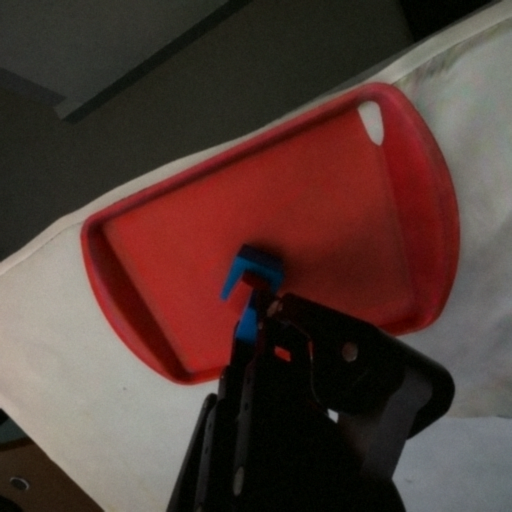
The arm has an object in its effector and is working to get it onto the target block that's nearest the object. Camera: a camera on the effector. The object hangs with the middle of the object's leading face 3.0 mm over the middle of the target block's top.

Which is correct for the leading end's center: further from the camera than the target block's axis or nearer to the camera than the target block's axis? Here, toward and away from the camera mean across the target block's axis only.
Further

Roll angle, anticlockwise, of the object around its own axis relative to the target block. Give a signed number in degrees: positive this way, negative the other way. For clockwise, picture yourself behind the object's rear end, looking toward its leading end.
11

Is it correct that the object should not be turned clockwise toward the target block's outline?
No

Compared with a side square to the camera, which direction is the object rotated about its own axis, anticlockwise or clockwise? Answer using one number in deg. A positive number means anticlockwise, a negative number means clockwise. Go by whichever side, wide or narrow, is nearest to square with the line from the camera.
-15

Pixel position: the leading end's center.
(263, 309)

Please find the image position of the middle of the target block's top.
(247, 302)

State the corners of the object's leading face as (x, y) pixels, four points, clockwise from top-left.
(253, 287), (287, 301), (273, 329), (240, 316)

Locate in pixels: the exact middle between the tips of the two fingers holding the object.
(259, 313)

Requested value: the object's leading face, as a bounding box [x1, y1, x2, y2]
[240, 287, 287, 329]

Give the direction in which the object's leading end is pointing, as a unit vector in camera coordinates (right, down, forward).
[0.11, -0.29, 0.95]

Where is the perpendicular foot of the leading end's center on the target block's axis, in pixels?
(246, 304)

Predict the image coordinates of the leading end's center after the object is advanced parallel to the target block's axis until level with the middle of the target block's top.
(263, 307)
